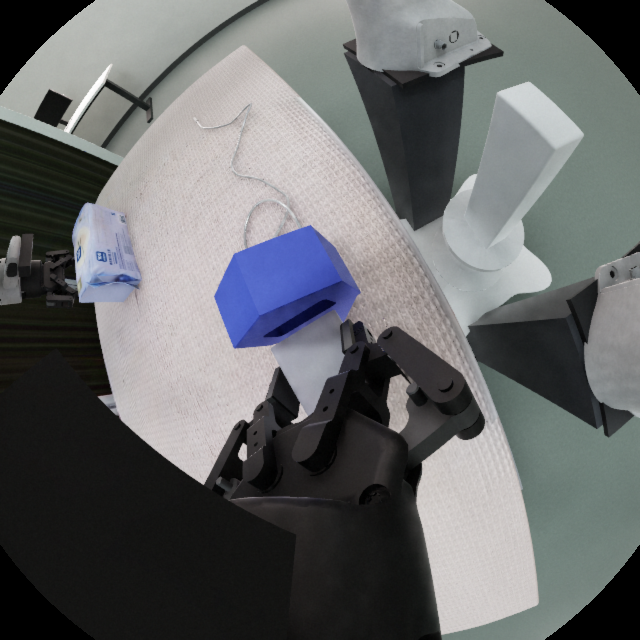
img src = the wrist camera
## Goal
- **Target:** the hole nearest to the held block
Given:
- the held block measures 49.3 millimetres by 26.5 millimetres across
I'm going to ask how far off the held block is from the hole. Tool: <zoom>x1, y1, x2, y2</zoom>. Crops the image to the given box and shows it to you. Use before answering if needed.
<zoom>220, 260, 370, 410</zoom>
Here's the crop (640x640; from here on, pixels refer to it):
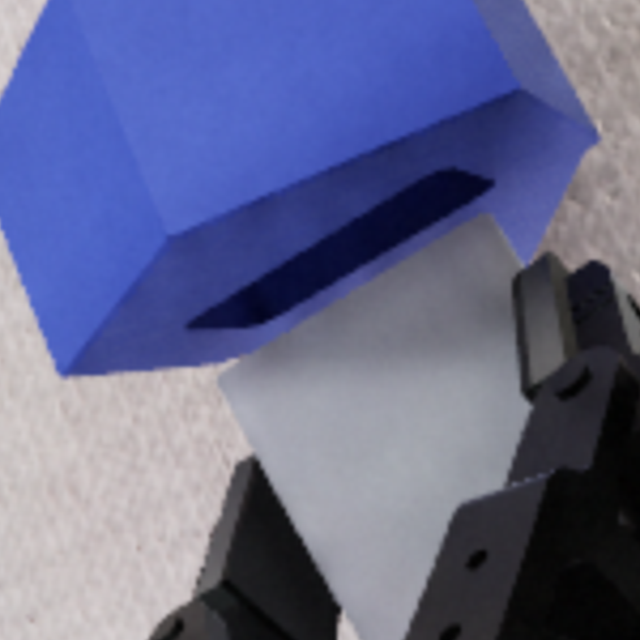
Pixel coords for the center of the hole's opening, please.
(341,255)
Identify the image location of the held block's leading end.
(364,309)
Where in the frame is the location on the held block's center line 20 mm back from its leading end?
(427,417)
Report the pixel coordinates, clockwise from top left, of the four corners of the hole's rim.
(173,331), (443,164), (502,183), (260,327)
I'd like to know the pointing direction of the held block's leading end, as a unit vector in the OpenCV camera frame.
[-0.50, -0.83, 0.25]
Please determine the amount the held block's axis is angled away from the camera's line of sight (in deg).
76
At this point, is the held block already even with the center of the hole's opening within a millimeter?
No
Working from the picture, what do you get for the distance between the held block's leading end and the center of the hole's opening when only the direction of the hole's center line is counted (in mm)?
8.7
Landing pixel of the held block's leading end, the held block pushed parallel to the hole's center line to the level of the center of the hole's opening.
(340,261)
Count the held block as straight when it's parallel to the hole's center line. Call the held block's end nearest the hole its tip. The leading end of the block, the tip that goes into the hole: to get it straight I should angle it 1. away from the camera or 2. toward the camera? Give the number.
2
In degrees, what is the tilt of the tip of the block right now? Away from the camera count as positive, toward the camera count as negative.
+3°
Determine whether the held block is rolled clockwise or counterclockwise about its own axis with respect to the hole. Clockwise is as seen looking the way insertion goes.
Clockwise
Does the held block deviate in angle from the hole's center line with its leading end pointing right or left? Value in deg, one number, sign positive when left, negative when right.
4
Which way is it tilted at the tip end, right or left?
left
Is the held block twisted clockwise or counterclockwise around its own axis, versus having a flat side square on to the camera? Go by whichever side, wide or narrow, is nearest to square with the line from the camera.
Counterclockwise
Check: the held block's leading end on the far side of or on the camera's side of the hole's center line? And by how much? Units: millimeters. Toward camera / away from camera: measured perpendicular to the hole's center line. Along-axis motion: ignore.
Unclear from this view: somewhere between 7.0 mm to the camera's side and 6.0 mm to the far side. I'd look again from closer, or from another side.
